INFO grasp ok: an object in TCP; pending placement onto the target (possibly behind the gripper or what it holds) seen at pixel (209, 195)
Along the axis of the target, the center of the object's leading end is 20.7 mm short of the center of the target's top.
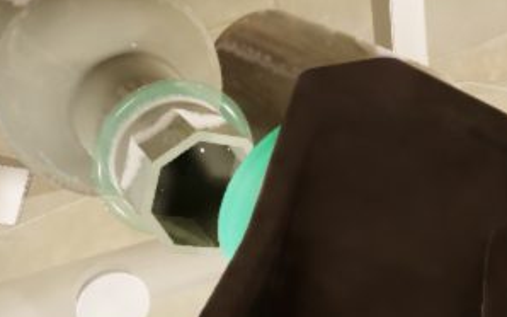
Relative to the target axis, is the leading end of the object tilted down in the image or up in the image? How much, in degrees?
up, 12°

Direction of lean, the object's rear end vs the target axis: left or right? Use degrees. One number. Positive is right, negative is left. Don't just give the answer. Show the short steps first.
Leading end at (306, 197)
10 mm back along its center line: (353, 239)
If it were straight, that would be at (341, 227)
The difference has a component of 13.3 px right
At about 7.77 px/mm, that's 13.3 / 7.77 = 1.7 mm
Its rear end leans asin(1.7 / 10) = 10° that way, so its leading end points left
Answer: 10

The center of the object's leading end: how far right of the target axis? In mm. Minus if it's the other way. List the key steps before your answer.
Leading end at (306, 197), target at (209, 195)
Gap along the axis ≈ 20.7 mm
Pushed straight on, it lands at (249, 149)
Its miss has a component of 42.6 px right
Scale that way ≈ 6.57 px/mm
Offset = 42.6 / 6.57 = 6.5 mm
Answer: 6.5

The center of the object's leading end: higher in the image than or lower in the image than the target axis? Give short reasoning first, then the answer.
Leading end at (306, 197), target at (209, 195)
Gap along the axis ≈ 20.7 mm
Pushed straight on, it lands at (249, 149)
Its miss has a component of 39.4 px up in the image
Scale that way ≈ 6.38 px/mm
Offset = 39.4 / 6.38 = 6.2 mm
Answer: higher
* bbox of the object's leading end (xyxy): [216, 105, 386, 282]
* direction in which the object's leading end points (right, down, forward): [-0.58, -0.48, 0.66]
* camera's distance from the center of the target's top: 12.4 cm
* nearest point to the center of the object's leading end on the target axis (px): (260, 251)
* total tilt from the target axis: 16°
